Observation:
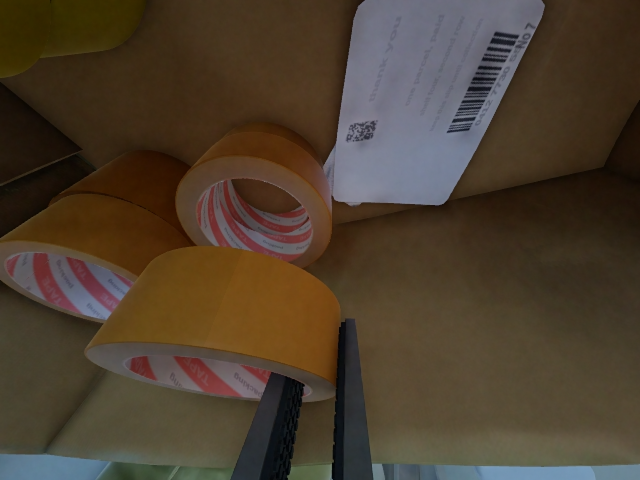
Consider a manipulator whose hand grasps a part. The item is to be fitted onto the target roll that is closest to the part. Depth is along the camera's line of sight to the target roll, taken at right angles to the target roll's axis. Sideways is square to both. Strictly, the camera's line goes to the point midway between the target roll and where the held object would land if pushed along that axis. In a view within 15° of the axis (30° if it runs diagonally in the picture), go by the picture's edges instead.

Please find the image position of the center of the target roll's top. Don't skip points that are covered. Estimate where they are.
(256, 229)
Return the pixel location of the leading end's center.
(248, 306)
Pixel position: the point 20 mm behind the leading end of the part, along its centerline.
(235, 345)
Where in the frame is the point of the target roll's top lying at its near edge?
(275, 161)
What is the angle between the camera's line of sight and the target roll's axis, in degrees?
44
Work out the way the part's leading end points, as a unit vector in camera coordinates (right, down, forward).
[0.07, -0.73, 0.68]
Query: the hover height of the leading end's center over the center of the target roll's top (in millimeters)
51.0
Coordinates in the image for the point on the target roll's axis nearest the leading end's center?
(233, 295)
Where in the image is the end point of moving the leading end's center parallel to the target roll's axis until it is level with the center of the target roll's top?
(266, 241)
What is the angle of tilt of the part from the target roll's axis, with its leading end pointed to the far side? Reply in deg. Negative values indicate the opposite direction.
-4
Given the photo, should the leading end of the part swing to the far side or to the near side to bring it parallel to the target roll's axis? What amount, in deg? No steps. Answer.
4° to the far side
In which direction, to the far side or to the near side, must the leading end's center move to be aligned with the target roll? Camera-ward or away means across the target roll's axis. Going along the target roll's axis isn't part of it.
near side
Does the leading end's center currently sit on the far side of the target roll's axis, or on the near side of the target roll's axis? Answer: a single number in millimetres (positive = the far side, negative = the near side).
8.5
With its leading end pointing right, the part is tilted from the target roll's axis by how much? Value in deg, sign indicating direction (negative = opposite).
1
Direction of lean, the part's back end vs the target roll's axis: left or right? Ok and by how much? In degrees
1° left
